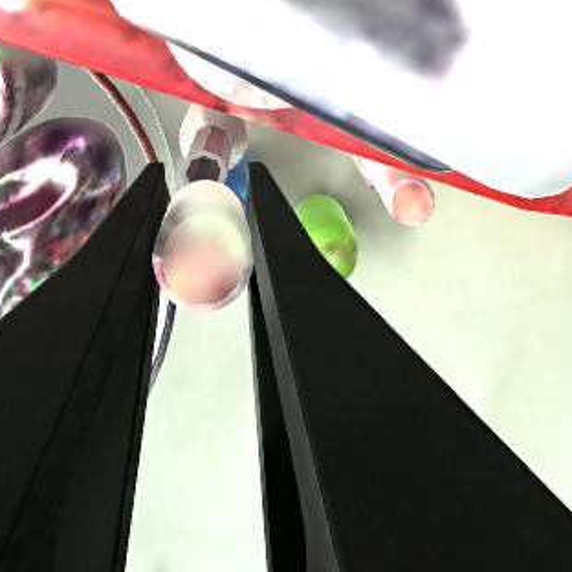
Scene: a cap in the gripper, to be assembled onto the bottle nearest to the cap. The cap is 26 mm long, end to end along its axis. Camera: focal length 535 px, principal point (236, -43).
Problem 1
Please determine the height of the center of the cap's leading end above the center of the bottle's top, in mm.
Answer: 32.0

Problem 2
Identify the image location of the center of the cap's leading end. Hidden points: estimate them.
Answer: (205, 221)

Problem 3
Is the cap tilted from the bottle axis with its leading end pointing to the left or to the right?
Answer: Left

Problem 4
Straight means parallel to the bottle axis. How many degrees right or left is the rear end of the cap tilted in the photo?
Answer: 2° right.

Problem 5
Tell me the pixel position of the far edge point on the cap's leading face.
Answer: (195, 265)

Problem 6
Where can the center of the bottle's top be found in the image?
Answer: (204, 173)

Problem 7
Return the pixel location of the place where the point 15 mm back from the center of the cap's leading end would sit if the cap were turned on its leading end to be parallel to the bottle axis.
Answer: (196, 261)

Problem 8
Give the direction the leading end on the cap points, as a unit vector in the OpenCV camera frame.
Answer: [-0.05, 0.25, 0.97]

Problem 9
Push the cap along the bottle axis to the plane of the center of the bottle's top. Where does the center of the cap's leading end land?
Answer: (217, 164)

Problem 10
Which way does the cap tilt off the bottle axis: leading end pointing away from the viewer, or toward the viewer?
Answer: Away

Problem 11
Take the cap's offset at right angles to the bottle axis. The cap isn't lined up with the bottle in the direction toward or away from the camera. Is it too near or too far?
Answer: Too near

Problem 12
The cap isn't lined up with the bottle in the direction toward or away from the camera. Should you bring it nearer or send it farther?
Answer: Farther
